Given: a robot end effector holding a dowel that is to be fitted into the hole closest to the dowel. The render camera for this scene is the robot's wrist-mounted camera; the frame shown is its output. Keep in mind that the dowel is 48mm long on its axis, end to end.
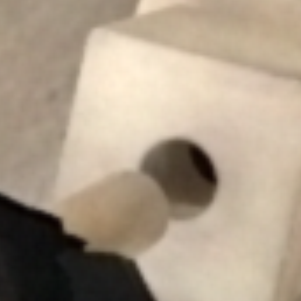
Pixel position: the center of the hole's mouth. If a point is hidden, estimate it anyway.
(176, 180)
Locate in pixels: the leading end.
(131, 209)
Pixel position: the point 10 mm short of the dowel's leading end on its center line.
(96, 231)
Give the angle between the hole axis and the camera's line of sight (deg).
23
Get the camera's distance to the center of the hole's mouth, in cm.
17.2 cm
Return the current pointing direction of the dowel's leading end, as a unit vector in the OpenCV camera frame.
[0.36, -0.07, 0.93]
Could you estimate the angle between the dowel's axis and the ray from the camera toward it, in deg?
26
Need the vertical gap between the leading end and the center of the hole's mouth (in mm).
8.4
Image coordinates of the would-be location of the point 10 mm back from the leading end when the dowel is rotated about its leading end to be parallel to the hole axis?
(97, 231)
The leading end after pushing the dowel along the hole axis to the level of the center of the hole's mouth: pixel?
(158, 193)
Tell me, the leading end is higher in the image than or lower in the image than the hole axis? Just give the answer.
Lower
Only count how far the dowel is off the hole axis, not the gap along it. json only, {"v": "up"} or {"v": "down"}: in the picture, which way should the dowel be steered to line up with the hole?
{"v": "up"}
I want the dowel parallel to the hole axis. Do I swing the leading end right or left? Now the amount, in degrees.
0 degrees
